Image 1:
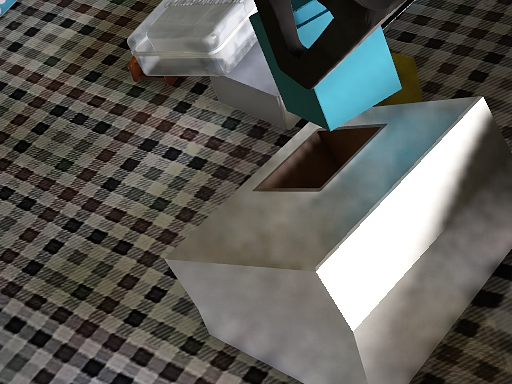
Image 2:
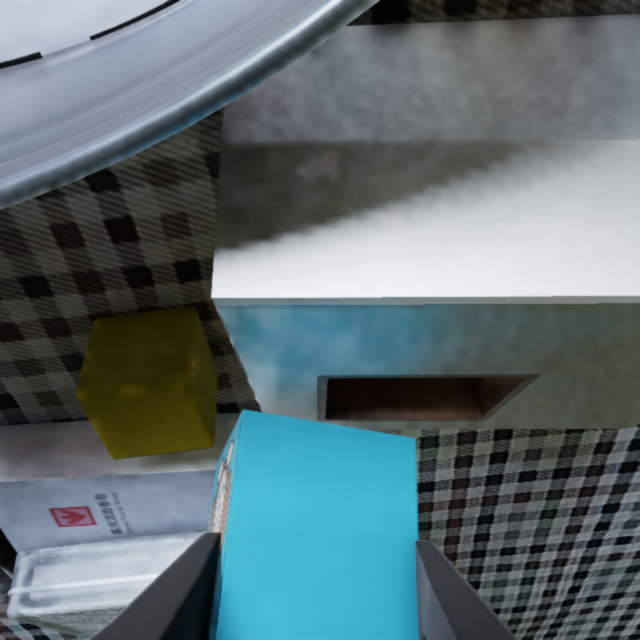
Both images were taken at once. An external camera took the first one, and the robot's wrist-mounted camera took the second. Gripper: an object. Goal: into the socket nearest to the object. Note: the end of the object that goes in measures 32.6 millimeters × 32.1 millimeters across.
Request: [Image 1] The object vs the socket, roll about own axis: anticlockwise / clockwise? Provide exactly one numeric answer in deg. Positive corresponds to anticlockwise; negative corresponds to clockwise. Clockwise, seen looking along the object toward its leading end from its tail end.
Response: -15
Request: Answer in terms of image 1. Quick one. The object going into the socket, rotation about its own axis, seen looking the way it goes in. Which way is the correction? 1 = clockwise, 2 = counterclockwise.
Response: 2
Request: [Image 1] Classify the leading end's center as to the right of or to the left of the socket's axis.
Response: Right
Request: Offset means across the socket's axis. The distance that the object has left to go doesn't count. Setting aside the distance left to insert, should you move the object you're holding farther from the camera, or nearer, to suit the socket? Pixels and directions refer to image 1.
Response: Nearer
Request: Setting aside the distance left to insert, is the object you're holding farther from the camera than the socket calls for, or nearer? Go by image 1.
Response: Farther
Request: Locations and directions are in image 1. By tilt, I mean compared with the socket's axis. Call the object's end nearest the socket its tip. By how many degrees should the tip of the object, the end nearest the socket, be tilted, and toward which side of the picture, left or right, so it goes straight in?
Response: 9° to the right
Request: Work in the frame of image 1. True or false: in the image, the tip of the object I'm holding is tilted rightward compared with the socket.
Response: False
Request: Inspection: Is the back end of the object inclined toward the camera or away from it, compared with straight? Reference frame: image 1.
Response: The back end is inclined 6° toward the camera.
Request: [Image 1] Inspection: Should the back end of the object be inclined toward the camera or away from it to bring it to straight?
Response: The back end should be inclined 6° away from the camera.
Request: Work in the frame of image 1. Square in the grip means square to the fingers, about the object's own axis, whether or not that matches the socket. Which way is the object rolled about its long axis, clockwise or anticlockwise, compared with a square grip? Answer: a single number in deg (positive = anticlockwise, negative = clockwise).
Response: -15
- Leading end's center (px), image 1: (343, 100)
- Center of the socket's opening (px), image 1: (318, 157)
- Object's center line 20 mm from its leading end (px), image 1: (326, 51)
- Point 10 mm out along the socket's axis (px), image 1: (305, 134)
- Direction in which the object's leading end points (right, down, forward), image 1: [0.34, 0.82, 0.46]
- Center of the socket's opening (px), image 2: (413, 401)
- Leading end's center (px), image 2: (308, 450)
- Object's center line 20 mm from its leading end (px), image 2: (300, 557)
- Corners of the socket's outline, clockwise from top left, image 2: (324, 378), (527, 377), (482, 419), (325, 419)
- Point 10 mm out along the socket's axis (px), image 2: (416, 450)
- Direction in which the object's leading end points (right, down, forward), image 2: [0.06, -0.86, 0.51]
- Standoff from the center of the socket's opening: 10.1 mm
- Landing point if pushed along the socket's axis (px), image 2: (309, 400)
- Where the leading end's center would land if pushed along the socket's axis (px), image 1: (356, 123)
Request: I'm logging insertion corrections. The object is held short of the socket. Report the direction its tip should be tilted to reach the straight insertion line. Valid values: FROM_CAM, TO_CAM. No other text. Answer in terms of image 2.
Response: TO_CAM
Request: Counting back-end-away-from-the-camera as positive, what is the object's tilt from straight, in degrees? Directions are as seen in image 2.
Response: -10 degrees
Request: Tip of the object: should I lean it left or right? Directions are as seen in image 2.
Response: Left.
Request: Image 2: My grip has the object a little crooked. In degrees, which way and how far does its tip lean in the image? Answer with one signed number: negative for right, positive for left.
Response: -3°
